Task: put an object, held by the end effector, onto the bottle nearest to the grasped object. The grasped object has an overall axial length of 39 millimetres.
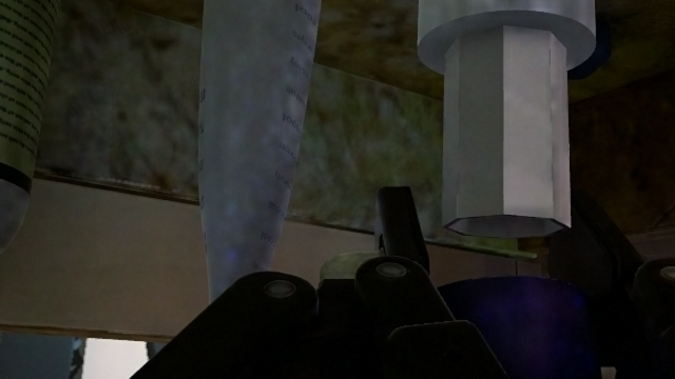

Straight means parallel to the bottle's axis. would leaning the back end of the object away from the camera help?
yes
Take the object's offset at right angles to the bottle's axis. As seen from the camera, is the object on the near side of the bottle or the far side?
far
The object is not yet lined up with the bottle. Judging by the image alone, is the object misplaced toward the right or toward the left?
Toward the left
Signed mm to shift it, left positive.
-1 mm
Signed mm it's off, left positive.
1 mm
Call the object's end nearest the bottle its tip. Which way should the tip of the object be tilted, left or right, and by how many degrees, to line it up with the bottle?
Right, 5 degrees
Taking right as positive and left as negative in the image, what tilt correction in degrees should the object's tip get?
5°
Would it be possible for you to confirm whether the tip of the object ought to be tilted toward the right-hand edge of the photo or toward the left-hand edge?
It ought to be tilted toward the right-hand edge.
